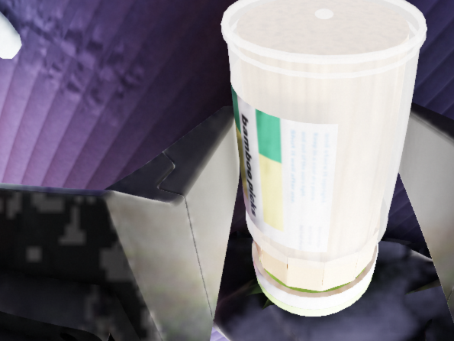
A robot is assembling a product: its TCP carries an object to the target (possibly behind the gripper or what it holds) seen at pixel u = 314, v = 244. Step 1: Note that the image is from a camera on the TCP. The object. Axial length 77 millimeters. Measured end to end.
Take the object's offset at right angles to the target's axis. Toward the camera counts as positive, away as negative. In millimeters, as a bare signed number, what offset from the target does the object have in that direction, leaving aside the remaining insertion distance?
5.3
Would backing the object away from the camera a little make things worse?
No
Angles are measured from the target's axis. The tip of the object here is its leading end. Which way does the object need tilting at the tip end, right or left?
Right
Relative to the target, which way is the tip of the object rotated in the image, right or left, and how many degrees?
Left, 2 degrees
